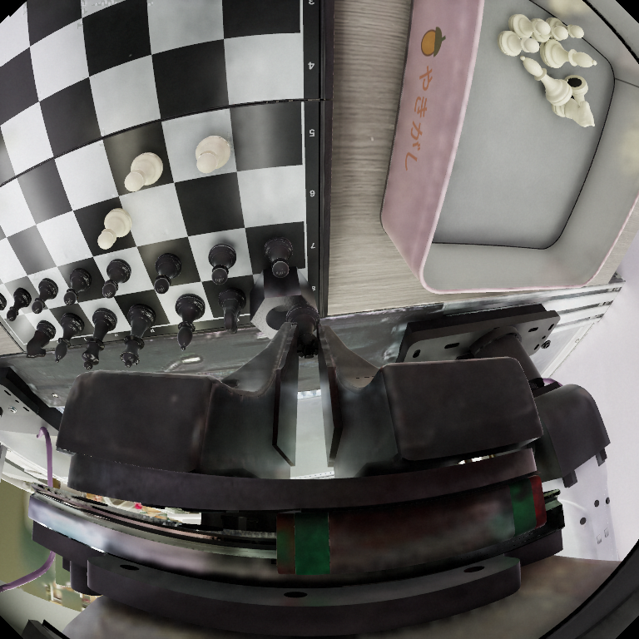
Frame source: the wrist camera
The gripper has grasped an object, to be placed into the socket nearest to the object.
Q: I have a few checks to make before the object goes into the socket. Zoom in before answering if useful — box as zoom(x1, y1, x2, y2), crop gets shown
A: zoom(230, 260, 350, 380)
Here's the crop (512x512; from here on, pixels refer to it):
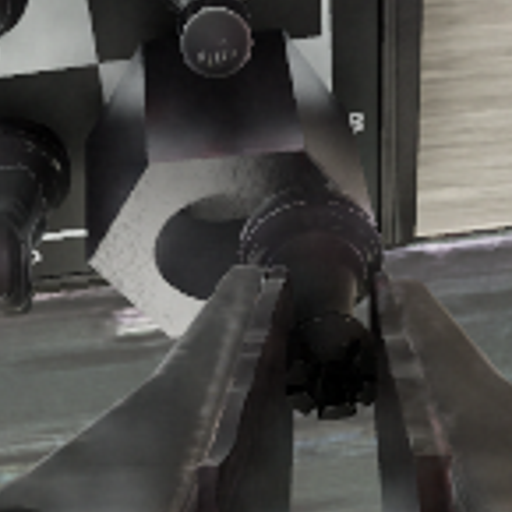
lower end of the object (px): (308, 241)
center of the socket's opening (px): (232, 249)
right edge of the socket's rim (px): (310, 238)
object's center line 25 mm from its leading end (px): (331, 370)
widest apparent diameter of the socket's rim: 158 px
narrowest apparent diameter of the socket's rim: 110 px
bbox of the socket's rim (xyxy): [153, 191, 310, 303]
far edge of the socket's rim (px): (241, 301)
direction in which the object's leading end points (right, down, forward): [-0.15, -0.58, 0.80]
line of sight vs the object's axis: 35°
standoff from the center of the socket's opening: 6.9 mm
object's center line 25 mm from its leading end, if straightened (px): (337, 398)
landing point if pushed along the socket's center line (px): (301, 203)

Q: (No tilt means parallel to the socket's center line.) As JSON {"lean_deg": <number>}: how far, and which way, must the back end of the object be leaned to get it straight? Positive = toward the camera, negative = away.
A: {"lean_deg": -11}

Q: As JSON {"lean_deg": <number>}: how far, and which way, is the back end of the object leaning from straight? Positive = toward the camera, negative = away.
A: {"lean_deg": 11}

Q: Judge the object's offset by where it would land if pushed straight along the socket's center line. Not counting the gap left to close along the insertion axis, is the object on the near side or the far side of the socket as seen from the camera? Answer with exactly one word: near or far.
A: near

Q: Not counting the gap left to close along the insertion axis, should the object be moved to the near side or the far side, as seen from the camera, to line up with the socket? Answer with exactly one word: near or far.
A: far

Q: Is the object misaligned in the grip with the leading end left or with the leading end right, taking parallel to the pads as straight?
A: left
